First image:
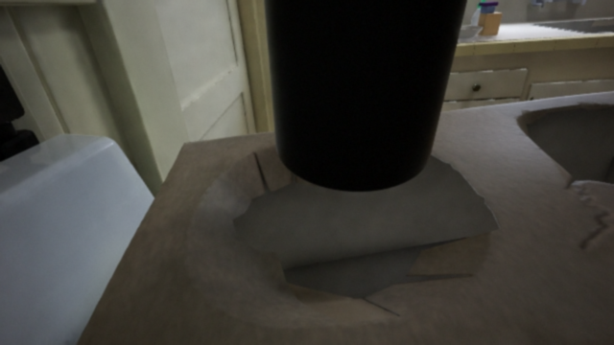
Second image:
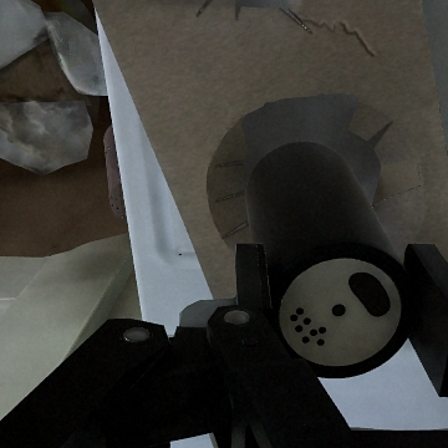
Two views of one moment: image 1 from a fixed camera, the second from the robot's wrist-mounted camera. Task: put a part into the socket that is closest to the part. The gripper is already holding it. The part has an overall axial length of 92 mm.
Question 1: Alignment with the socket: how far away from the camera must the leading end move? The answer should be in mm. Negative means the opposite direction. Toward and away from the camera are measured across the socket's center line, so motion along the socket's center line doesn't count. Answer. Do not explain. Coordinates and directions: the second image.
5.2
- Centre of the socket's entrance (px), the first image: (331, 195)
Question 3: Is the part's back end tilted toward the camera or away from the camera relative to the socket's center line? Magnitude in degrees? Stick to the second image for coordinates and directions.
Toward, 5 degrees
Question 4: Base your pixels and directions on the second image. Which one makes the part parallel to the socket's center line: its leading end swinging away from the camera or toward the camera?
Toward
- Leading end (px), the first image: (351, 145)
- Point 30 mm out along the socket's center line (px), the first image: (326, 88)
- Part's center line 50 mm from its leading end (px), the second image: (318, 248)
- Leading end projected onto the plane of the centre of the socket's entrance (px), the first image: (351, 186)
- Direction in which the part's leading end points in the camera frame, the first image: [0.03, 0.79, 0.61]
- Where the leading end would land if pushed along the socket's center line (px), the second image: (302, 181)
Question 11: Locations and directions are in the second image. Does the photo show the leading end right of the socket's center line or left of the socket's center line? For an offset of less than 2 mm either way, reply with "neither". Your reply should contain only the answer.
Left
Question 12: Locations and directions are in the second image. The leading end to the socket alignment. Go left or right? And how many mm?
Right, 5.2 mm
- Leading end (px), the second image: (300, 195)
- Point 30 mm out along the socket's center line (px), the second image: (312, 229)
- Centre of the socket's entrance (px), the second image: (314, 195)
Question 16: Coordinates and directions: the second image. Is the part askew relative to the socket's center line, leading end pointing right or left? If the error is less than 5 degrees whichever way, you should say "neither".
Left
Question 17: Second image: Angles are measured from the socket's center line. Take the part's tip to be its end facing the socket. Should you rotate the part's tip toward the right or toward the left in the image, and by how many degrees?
Toward the right, 8°
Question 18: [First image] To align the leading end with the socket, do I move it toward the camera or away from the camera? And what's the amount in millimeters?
Toward, 4.5 mm
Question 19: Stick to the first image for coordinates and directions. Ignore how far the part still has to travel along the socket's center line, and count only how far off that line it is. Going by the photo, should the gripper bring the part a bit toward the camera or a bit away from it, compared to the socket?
A bit toward the camera, 4.5 mm.
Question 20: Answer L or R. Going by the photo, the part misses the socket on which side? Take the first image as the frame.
R
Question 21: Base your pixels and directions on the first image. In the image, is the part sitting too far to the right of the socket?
Yes
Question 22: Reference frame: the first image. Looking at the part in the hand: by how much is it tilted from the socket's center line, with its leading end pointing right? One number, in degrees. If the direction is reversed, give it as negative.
-4
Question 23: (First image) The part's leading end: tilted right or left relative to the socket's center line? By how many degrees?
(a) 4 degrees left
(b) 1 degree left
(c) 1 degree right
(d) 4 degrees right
a
